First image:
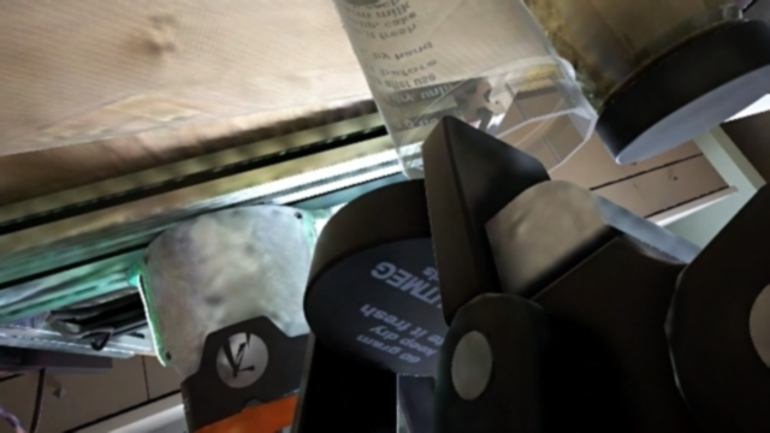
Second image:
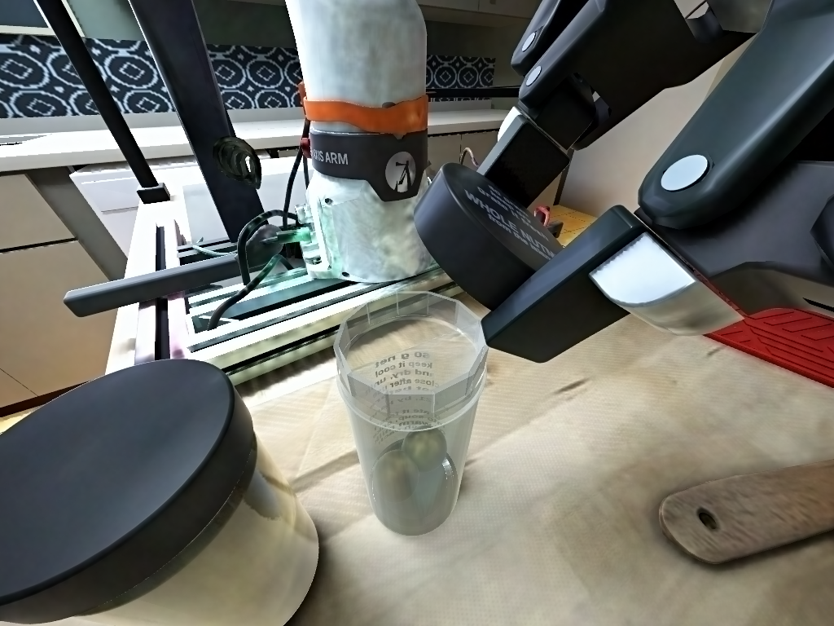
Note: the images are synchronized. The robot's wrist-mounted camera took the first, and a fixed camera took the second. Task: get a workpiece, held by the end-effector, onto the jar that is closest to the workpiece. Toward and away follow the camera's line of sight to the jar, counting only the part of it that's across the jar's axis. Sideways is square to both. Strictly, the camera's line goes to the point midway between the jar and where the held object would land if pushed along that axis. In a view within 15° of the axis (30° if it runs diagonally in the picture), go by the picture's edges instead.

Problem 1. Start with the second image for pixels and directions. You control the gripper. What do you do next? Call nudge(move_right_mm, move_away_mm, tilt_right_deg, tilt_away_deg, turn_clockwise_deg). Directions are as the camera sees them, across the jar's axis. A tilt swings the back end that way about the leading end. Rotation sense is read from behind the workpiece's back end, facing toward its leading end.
nudge(-19.7, -18.6, -33, 3, 0)
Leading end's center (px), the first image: (430, 267)
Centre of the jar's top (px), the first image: (506, 170)
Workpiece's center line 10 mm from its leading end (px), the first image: (433, 307)
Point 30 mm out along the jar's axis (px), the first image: (569, 285)
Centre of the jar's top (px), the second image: (411, 332)
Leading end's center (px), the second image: (484, 256)
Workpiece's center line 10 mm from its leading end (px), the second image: (508, 231)
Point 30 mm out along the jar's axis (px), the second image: (409, 234)
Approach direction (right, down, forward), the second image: [0.00, 0.79, 0.61]
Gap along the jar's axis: 16 mm
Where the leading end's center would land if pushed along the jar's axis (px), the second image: (477, 300)
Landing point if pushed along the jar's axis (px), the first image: (403, 203)
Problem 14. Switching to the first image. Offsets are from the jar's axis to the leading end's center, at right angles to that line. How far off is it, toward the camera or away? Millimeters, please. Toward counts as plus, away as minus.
+10 mm
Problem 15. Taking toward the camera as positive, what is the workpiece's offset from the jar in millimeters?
10 mm
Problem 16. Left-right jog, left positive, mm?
-25 mm
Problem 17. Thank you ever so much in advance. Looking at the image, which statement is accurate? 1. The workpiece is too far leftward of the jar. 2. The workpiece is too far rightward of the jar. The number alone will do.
1
